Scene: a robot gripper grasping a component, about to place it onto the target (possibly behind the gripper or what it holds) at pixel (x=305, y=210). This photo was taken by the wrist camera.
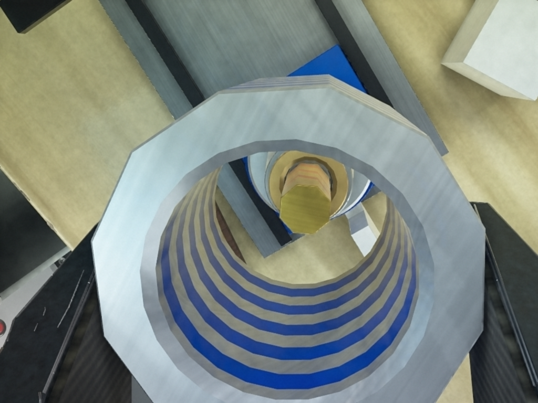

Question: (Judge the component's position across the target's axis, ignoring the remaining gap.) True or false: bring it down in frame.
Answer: True
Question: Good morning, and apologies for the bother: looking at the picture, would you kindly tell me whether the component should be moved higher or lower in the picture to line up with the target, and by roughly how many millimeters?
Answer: Lower, by 7 mm
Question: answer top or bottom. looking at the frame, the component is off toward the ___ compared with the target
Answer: top
